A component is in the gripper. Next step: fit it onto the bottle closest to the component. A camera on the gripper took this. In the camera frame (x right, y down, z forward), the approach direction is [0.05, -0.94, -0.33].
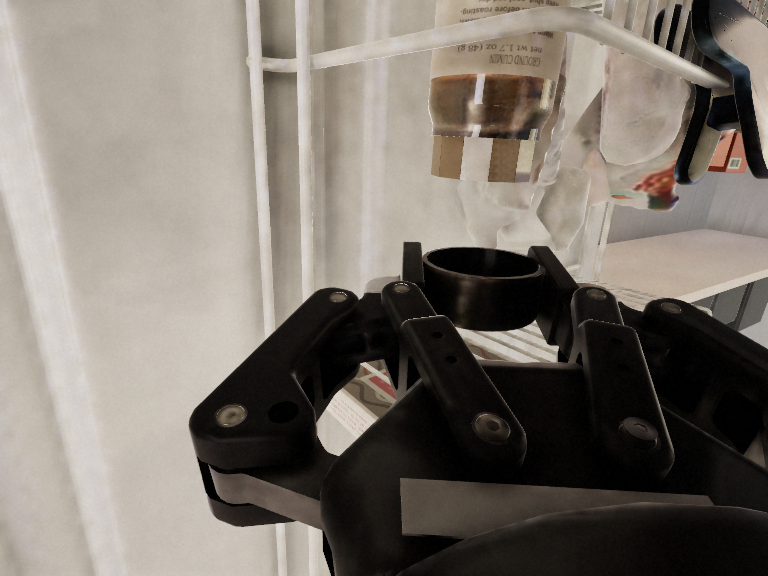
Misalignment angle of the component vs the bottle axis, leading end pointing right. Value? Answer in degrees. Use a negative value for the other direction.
-1
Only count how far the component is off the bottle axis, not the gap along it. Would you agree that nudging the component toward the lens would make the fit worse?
Yes
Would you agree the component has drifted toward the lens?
Yes
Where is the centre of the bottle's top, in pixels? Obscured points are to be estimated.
(479, 177)
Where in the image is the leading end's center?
(481, 260)
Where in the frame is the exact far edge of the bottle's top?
(480, 175)
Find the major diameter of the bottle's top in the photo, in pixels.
98
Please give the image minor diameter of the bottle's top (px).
6
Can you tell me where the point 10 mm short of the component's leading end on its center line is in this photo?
(479, 286)
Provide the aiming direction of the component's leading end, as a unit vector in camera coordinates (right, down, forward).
[0.03, -0.94, -0.33]
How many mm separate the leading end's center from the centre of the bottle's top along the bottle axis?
27.6 mm
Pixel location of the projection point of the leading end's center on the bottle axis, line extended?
(471, 245)
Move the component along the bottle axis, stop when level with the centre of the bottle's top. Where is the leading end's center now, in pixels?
(492, 182)
